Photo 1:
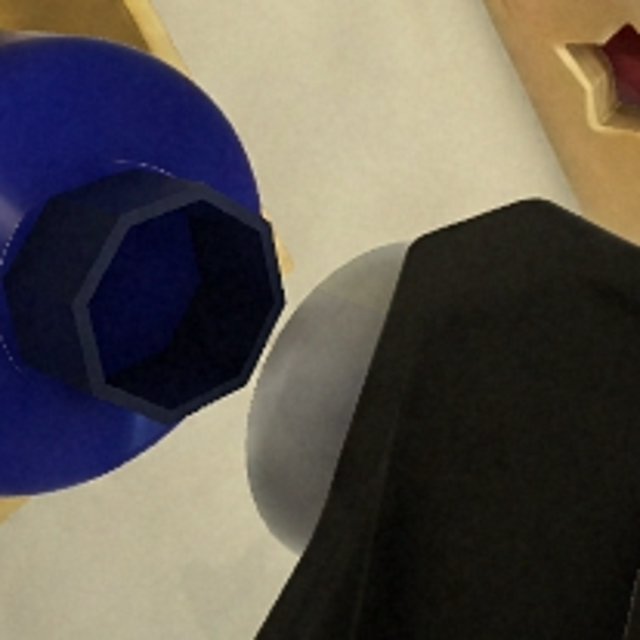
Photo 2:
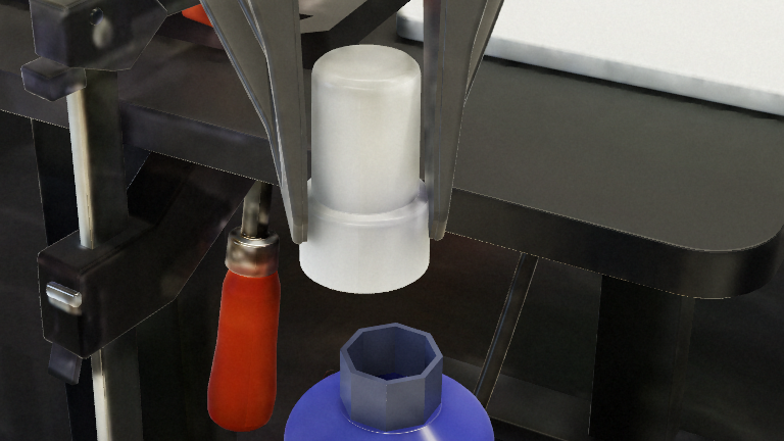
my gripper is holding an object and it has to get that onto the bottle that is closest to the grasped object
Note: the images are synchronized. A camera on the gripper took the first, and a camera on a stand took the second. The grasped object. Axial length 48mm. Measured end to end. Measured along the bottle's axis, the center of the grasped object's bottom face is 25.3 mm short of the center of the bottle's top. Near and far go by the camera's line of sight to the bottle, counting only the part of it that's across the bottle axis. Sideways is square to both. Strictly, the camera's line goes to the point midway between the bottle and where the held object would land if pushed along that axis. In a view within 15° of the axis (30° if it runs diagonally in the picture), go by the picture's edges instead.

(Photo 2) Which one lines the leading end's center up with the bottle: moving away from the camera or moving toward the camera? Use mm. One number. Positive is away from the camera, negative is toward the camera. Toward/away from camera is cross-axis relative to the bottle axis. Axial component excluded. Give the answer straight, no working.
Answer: 0

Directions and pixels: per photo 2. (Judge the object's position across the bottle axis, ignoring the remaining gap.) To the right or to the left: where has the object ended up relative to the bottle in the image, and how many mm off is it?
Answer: To the left, 6 mm

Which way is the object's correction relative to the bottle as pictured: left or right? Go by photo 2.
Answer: Right

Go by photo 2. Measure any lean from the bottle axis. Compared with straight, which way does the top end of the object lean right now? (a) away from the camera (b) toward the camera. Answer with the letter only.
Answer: a

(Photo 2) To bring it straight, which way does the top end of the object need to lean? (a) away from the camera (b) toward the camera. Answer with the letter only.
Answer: b

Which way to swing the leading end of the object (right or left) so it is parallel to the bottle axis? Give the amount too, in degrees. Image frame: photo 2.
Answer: 0°
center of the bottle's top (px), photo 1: (187, 304)
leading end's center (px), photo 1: (387, 401)
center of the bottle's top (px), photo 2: (391, 352)
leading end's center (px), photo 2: (364, 261)
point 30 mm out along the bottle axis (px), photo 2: (393, 243)
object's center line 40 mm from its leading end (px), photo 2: (364, 96)
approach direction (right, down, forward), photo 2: [-0.02, 0.84, 0.53]
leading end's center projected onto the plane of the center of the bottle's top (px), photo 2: (363, 352)
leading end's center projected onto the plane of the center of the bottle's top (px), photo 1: (223, 344)
